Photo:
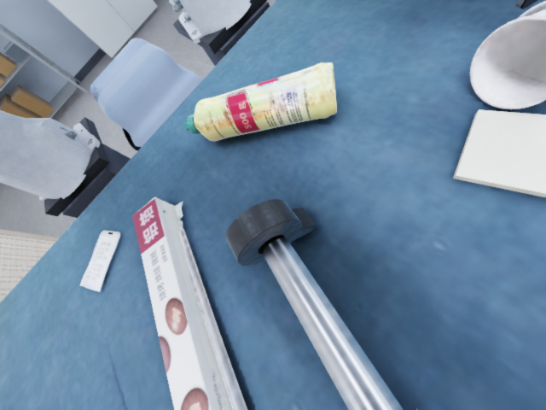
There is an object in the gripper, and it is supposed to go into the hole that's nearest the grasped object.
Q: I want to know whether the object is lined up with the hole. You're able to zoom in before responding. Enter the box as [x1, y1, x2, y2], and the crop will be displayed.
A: [200, 200, 340, 340]
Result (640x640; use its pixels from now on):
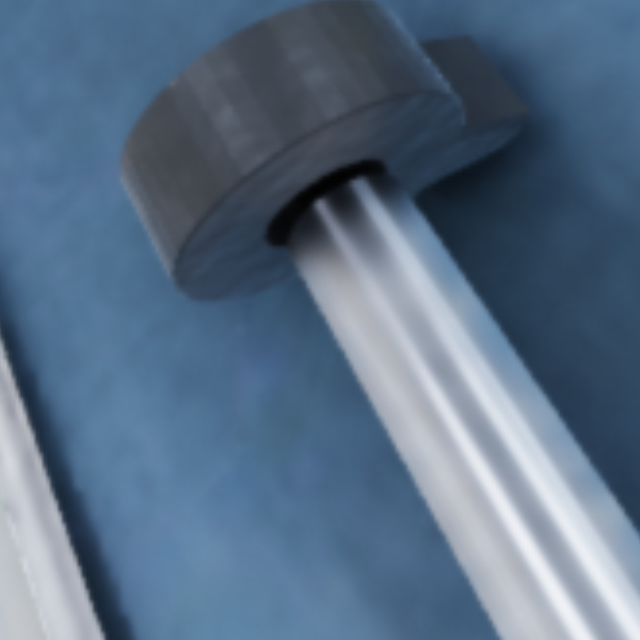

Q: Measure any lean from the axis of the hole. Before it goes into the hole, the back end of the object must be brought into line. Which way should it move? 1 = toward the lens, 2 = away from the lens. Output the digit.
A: 2

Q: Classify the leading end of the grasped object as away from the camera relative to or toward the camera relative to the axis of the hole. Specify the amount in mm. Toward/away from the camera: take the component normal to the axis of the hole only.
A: Can't tell exactly from this view: probably between 6.0 mm toward and 5.0 mm away. I'd look again from closer, or from another side.
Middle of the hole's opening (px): (327, 204)
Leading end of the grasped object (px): (345, 217)
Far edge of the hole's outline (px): (339, 223)
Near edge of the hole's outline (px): (313, 182)
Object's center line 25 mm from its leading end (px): (405, 315)
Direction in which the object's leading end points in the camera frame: [-0.47, -0.65, 0.60]
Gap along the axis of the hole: 3.9 mm
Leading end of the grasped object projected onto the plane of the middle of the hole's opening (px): (336, 203)
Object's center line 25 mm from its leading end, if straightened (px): (409, 319)
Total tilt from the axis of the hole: 8 degrees
